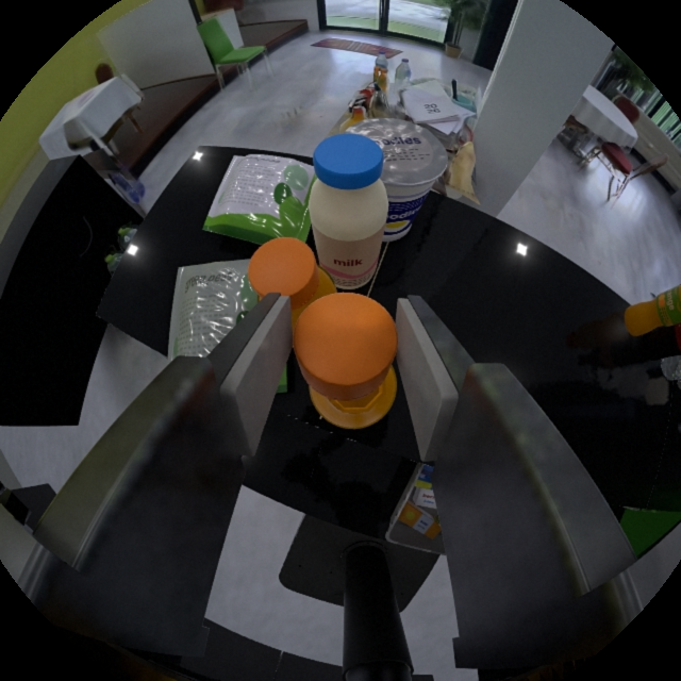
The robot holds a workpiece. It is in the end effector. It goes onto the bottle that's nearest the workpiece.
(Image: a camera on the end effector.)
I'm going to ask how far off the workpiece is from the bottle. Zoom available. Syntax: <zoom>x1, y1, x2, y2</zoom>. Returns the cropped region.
<zoom>260, 290, 410, 440</zoom>
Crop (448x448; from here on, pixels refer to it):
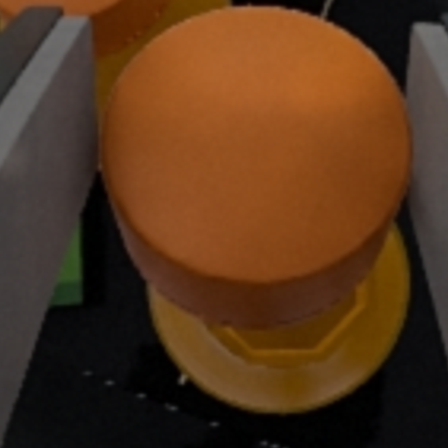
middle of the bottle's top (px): [284, 272]
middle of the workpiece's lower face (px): [254, 198]
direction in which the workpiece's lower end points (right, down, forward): [0.00, 0.44, 0.90]
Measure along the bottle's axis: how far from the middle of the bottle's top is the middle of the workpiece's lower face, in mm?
Can't tell exactly when looking along the axis: about 13 to 25 mm. A look from the side would help.
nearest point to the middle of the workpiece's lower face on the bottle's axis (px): [288, 265]
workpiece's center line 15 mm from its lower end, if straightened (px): [253, 178]
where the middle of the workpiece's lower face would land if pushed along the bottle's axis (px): [255, 213]
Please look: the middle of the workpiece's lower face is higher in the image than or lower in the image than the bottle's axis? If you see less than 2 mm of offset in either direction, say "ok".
higher
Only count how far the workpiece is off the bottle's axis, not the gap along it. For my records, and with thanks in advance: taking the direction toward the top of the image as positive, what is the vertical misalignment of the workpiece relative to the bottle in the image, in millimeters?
+8.0 mm
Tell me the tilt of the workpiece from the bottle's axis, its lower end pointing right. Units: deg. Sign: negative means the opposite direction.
-1
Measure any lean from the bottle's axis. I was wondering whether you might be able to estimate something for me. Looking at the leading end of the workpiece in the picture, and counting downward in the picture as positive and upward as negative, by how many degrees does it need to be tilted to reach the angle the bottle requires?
-15°
